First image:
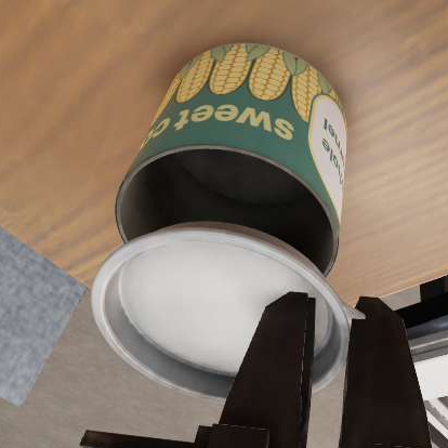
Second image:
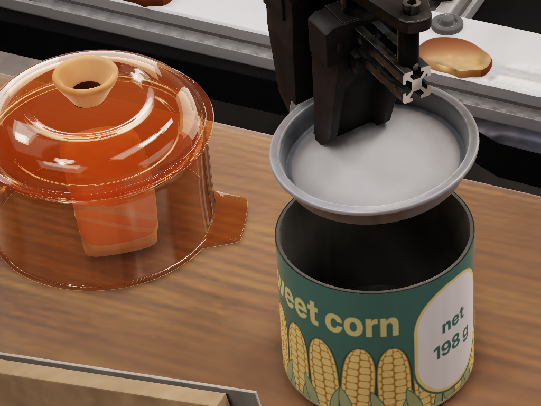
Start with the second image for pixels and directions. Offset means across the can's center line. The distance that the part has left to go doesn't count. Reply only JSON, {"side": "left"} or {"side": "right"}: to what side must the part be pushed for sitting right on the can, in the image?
{"side": "left"}
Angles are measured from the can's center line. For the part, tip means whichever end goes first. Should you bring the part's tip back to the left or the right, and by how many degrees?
The left, 4°
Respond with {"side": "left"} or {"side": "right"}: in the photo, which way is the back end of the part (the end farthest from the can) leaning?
{"side": "left"}
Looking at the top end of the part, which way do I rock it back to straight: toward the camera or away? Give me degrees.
Away from the camera, 3°
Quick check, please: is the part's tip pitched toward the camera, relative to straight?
No
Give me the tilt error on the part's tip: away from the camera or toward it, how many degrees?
Away from the camera, 3°
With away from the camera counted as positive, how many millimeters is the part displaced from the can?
5.5 mm
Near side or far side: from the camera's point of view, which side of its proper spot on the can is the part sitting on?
Far side
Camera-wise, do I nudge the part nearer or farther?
nearer
